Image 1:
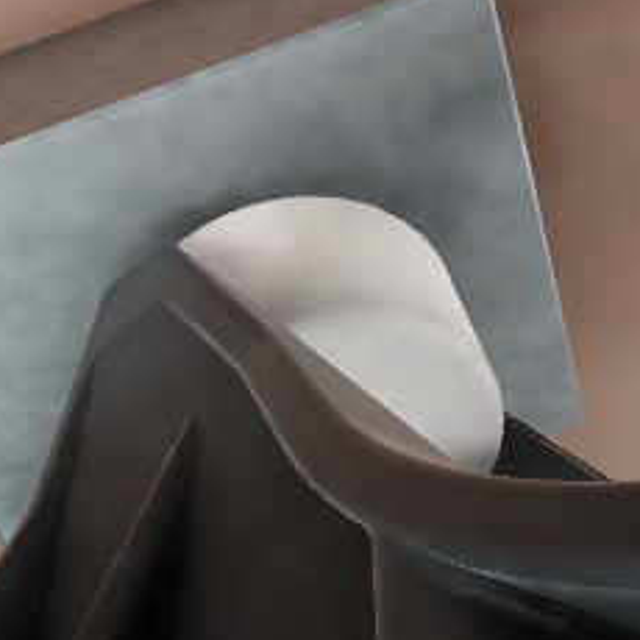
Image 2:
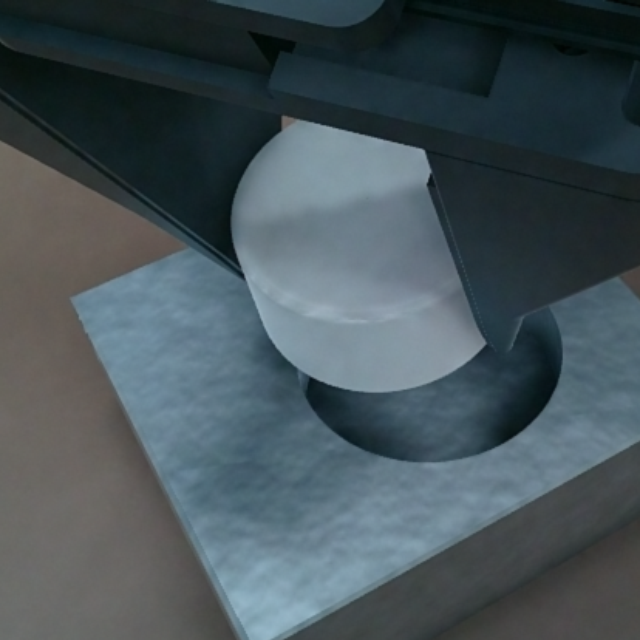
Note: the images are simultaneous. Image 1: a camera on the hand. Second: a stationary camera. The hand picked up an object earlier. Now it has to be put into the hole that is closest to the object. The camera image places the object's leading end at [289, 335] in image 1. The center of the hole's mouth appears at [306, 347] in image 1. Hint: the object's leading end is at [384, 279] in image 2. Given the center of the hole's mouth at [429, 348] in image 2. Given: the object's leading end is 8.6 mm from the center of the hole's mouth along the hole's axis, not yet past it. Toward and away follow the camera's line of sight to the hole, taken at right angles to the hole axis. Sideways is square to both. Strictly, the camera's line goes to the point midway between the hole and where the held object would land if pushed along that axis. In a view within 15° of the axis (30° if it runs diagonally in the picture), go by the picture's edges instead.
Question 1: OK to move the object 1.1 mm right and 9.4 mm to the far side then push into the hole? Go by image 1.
Not yet. Tilt the object's tail end 7 degrees right and 4 degrees to the near side, pivoting on its leading end. Then make that move, and slide it straight in.
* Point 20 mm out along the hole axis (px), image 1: [357, 448]
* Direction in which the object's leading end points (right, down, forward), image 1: [-0.16, -0.46, 0.87]
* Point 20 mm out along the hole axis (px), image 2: [424, 261]
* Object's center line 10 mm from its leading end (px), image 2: [376, 241]
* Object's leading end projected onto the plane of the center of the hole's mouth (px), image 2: [388, 314]
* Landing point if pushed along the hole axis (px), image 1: [270, 296]
